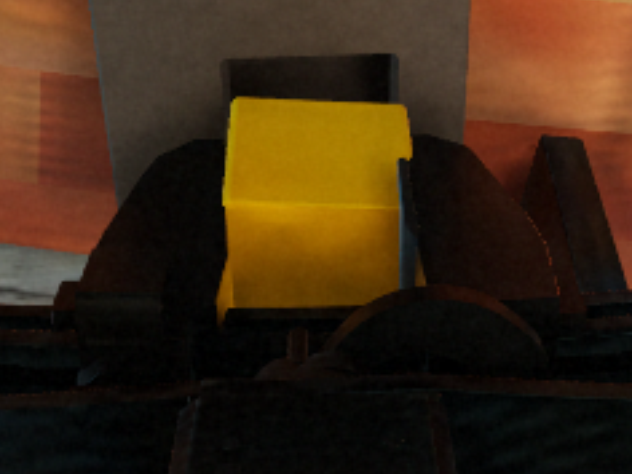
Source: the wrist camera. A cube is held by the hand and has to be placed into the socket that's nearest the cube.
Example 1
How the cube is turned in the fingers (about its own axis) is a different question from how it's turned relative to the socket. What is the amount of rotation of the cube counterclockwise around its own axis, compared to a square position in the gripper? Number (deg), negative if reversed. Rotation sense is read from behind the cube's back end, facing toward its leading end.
-5

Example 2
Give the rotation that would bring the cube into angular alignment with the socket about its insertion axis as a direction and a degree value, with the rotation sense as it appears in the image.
anticlockwise 5 deg

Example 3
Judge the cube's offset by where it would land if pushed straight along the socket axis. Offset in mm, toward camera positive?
-4.4 mm

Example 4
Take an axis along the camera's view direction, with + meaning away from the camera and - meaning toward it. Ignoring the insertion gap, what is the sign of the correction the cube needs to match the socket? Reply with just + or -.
-

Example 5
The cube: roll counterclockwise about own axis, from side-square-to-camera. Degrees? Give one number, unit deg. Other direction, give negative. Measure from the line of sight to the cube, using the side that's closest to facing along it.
-5

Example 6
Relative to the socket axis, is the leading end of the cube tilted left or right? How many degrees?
1 deg right

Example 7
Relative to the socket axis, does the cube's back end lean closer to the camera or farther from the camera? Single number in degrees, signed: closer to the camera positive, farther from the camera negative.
0
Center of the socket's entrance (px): [311, 130]
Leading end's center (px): [313, 168]
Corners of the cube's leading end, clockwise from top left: [231, 93], [406, 101], [389, 234], [227, 228]
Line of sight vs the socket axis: 35 deg
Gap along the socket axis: 5.0 mm
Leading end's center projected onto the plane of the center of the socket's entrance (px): [313, 150]
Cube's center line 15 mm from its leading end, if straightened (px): [315, 224]
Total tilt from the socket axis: 1 deg
